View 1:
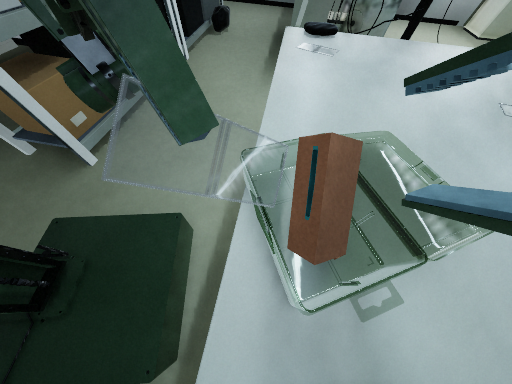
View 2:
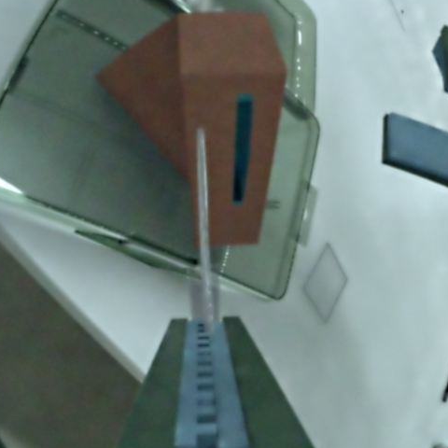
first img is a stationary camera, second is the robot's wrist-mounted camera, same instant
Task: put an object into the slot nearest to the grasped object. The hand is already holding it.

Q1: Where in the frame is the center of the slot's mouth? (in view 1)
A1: [311, 184]

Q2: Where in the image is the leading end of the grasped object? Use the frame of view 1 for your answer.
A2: [281, 177]

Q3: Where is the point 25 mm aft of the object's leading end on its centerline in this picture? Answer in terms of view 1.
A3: [256, 169]

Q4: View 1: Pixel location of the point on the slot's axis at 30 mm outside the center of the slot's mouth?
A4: [283, 183]

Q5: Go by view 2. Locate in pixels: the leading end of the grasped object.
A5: [203, 192]

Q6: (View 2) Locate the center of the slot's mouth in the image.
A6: [241, 157]

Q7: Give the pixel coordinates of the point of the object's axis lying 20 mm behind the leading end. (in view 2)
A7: [206, 235]

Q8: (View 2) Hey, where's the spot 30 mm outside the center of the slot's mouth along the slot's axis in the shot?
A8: [251, 223]

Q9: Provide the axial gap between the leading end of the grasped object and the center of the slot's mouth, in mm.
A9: 19.0

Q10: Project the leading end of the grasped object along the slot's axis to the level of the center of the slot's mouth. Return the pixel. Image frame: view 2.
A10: [200, 152]

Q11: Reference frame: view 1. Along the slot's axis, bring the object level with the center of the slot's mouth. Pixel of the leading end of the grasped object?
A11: [298, 178]

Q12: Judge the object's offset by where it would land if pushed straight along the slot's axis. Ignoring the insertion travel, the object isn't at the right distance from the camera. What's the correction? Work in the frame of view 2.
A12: Move it farther from the camera.

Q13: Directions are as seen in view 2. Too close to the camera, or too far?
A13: Too close.

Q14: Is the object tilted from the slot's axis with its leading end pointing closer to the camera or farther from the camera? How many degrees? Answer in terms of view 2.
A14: 10° farther

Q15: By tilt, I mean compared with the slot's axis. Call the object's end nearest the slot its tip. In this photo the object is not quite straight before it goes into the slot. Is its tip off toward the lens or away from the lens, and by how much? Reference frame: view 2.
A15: Away from the lens, 10°
